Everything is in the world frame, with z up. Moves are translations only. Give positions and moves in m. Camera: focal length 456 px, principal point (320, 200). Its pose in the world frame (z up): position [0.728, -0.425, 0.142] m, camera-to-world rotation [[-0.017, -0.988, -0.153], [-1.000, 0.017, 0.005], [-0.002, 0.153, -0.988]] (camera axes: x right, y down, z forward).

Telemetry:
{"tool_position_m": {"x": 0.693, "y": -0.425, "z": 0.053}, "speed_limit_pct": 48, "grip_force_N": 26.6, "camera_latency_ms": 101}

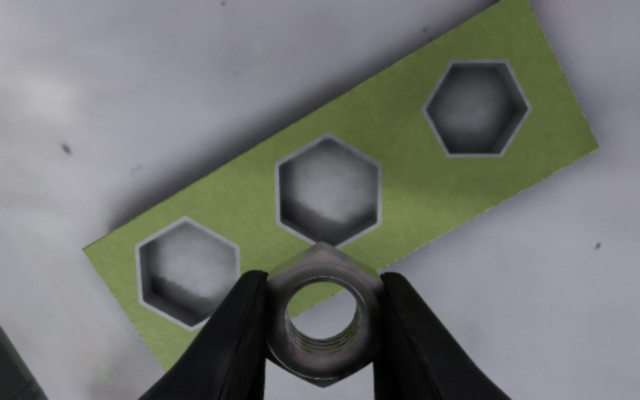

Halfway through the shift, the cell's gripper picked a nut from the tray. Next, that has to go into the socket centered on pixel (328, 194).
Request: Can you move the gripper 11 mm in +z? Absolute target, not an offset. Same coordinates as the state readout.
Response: {"x": 0.693, "y": -0.425, "z": 0.064}

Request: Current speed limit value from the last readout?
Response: 48%
